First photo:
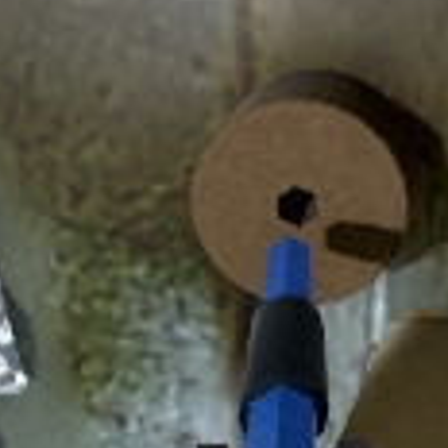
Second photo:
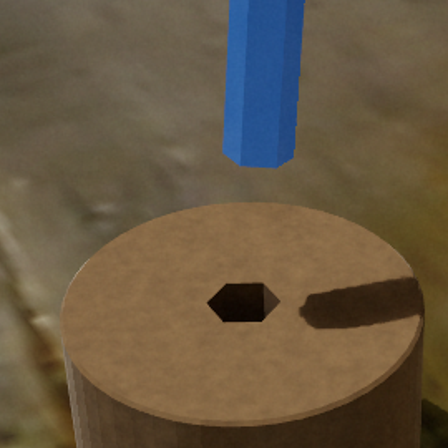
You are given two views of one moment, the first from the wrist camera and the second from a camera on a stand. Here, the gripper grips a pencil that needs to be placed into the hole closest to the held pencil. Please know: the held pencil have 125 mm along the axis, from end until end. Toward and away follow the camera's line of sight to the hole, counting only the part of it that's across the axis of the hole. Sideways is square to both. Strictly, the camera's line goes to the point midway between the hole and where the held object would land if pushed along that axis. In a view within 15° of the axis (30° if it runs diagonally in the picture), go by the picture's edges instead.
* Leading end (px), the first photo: (289, 256)
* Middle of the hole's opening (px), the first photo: (297, 206)
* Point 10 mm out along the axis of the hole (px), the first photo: (290, 221)
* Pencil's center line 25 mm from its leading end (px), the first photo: (288, 292)
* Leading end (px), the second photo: (258, 155)
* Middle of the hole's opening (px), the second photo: (243, 302)
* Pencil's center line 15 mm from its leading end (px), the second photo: (264, 46)
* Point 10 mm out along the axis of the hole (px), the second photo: (240, 245)
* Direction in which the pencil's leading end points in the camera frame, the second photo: [-0.10, 0.88, 0.47]
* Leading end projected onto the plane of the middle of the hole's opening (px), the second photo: (264, 306)
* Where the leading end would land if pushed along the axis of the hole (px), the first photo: (307, 215)
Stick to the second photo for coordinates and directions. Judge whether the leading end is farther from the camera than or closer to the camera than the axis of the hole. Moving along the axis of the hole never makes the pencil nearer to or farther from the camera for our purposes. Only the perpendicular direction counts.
Closer
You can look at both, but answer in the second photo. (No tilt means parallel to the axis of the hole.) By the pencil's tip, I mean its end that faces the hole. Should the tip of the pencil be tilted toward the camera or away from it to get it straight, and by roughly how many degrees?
Away from the camera, 10°
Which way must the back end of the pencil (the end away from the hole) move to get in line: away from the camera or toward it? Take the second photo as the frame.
Toward it
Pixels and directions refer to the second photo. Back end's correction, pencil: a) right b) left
b
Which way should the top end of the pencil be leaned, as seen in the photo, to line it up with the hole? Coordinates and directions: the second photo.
Left
